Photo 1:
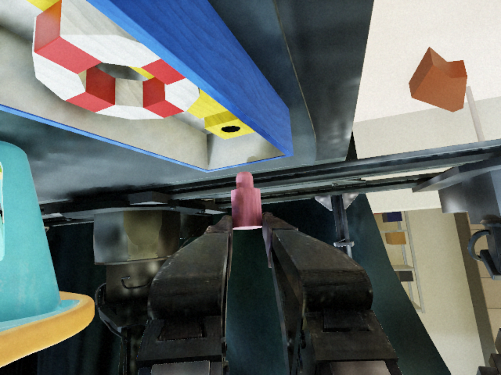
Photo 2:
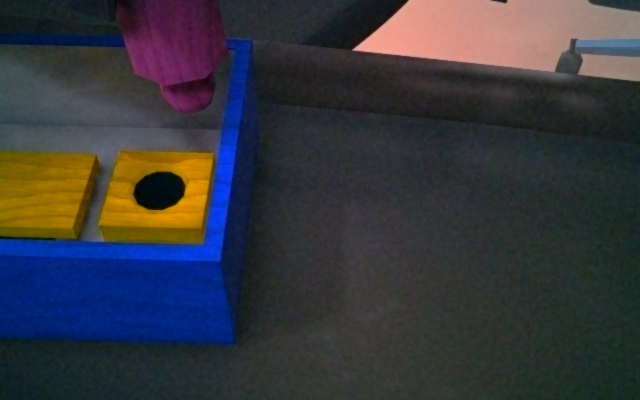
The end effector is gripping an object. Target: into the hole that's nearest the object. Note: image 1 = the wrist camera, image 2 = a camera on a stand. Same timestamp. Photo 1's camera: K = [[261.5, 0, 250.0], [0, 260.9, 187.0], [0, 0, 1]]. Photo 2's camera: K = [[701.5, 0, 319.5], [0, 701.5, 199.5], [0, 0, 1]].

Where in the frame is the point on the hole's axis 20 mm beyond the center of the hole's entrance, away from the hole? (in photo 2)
(142, 121)
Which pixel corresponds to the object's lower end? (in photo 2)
(192, 100)
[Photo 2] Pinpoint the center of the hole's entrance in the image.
(158, 187)
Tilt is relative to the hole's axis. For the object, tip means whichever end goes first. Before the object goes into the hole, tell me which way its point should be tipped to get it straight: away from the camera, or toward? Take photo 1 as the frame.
Toward
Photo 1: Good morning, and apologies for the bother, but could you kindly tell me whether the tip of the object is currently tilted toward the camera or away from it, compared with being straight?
Away
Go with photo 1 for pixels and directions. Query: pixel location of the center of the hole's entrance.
(230, 130)
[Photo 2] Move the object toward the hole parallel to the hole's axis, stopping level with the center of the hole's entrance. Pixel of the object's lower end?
(206, 183)
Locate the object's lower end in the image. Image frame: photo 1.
(244, 173)
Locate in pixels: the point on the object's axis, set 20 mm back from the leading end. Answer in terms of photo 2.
(169, 12)
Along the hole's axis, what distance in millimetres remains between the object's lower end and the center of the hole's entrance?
24.4 mm
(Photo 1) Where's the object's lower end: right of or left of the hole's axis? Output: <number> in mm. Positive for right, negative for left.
6.0
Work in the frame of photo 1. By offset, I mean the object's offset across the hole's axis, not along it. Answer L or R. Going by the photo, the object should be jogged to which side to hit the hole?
L
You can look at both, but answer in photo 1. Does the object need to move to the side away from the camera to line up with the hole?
No
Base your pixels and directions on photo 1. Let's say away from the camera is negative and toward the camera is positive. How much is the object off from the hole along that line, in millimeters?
-8.6 mm
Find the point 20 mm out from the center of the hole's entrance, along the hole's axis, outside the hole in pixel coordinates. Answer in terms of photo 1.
(233, 163)
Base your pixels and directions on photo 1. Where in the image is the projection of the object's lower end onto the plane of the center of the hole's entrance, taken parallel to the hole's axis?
(241, 135)
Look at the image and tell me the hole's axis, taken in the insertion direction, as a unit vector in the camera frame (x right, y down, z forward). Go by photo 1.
[-0.07, -0.98, 0.17]
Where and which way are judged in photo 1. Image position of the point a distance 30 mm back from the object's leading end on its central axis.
(247, 222)
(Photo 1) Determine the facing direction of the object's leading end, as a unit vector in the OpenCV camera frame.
[-0.07, -0.97, 0.25]
